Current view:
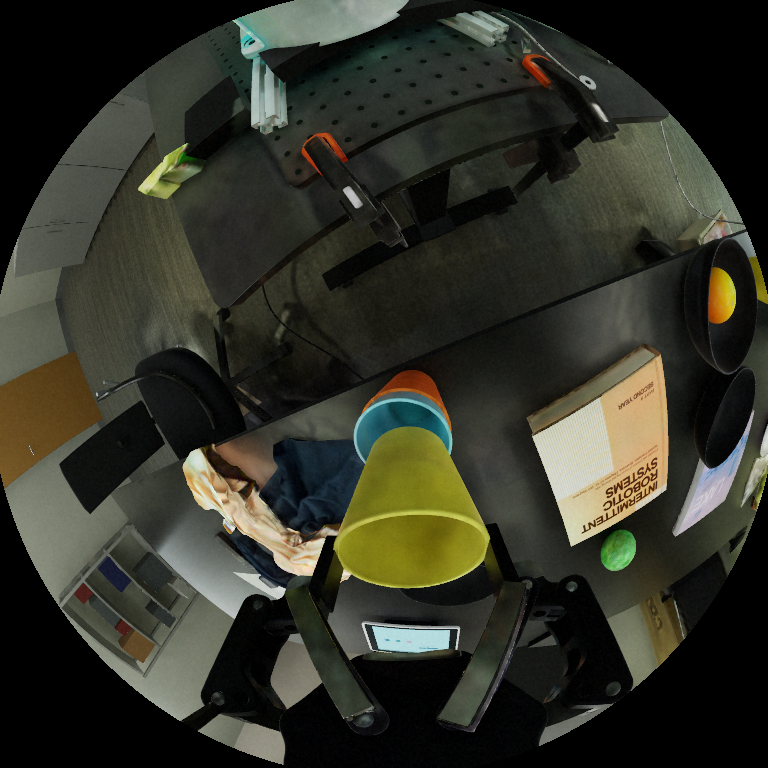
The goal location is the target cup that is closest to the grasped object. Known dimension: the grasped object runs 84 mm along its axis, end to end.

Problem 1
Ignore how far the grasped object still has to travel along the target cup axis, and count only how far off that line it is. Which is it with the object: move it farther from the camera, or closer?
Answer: Move it farther from the camera, 1 mm.
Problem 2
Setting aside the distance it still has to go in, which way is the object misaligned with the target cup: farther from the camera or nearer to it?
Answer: Nearer
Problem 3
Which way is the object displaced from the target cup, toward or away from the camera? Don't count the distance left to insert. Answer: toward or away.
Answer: toward
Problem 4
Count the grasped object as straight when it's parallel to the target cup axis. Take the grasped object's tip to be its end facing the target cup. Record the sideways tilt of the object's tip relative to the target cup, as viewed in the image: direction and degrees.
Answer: Left, 8.0°
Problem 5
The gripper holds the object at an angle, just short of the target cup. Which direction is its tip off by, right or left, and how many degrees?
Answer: Left, 8.0 degrees
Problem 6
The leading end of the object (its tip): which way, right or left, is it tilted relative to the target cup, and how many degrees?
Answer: Left, 8.0°
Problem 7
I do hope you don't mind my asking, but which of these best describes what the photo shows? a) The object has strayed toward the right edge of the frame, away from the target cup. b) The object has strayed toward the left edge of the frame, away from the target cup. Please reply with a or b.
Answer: a
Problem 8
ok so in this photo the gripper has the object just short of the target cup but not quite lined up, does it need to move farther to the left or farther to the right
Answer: farther to the left
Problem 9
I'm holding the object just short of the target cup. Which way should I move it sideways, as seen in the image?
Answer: Left.
